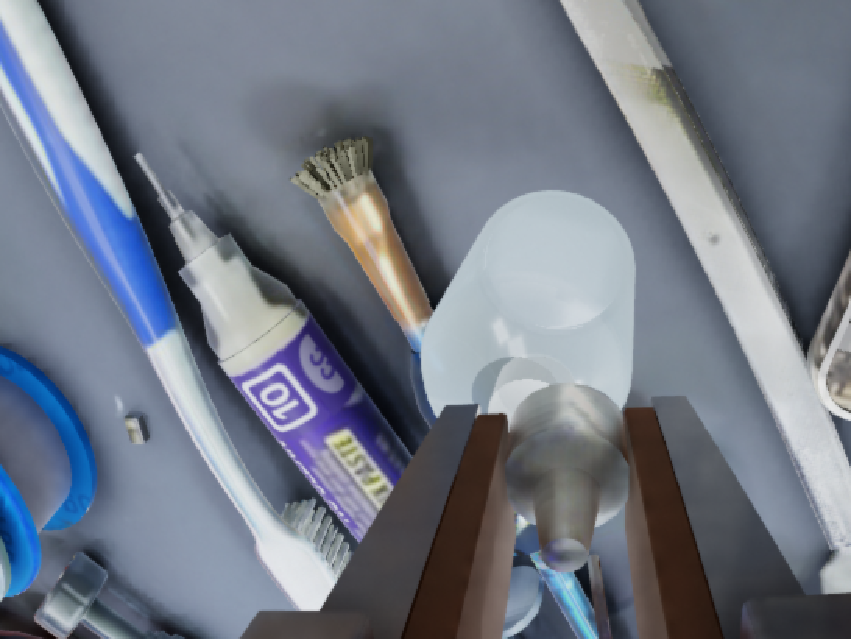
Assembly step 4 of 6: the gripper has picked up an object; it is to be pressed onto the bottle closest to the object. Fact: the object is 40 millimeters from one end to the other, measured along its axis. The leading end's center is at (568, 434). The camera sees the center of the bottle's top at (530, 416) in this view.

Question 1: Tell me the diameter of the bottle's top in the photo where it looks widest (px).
85 px

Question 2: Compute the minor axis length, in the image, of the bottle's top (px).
71 px

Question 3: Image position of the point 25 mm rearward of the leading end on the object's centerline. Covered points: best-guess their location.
(563, 597)

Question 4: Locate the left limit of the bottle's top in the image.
(487, 408)

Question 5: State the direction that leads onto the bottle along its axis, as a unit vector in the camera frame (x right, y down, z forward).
[0.11, -0.60, 0.79]

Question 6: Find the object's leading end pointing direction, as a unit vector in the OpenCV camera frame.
[0.05, -0.59, 0.80]

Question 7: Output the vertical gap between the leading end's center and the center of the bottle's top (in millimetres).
3.3 mm

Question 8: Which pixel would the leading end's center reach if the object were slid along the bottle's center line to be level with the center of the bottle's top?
(570, 418)

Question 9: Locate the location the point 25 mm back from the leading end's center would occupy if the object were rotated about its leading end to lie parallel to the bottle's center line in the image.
(544, 597)

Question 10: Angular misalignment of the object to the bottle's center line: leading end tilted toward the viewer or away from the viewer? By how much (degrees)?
Away, 1.0°

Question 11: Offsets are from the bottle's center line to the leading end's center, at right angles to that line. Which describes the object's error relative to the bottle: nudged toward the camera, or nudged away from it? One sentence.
It's nudged toward the camera.

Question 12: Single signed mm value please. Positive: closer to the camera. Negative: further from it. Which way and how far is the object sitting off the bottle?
0.7

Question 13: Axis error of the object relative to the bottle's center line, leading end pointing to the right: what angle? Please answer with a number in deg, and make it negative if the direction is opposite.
-3.4

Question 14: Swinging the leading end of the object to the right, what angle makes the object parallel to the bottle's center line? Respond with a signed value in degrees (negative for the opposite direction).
3.4

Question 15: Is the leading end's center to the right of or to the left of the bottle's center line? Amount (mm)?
Right, 4.5 mm

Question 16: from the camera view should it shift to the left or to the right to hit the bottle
to the left
